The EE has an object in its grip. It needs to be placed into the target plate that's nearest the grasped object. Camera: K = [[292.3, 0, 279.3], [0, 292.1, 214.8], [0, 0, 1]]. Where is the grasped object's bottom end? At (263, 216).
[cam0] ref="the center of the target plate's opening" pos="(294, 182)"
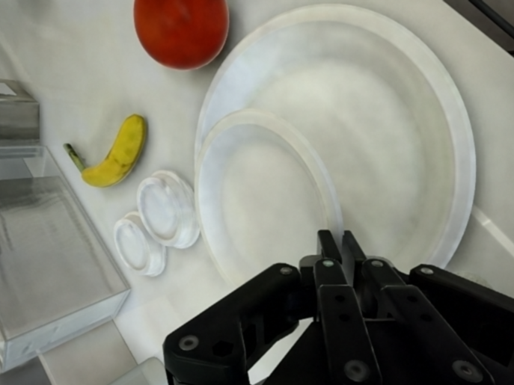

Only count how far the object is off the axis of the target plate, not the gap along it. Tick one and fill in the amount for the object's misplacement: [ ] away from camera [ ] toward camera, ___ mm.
Away from camera, 22.6 mm
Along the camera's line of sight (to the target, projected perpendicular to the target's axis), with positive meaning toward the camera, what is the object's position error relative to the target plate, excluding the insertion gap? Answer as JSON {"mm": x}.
{"mm": -22.6}
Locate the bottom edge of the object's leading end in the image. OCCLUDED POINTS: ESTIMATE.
(283, 288)
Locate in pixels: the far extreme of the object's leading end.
(222, 226)
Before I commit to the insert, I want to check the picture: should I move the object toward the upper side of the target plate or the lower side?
Move it toward the upper side in the picture.
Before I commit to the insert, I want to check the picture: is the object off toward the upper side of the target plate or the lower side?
It's off toward the lower side in the picture.
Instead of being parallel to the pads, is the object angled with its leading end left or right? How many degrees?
Right, 43 degrees
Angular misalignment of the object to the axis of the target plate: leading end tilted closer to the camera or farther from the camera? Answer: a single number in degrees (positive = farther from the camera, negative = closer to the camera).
-9
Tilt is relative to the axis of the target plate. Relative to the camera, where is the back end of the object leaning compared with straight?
Away from the camera
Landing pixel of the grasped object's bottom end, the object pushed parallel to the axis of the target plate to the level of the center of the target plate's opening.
(277, 211)
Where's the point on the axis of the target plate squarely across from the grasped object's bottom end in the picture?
(279, 185)
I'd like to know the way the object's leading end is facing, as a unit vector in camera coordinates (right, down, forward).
[0.68, -0.23, 0.70]
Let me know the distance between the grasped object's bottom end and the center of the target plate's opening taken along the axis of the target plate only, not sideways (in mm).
18.5 mm
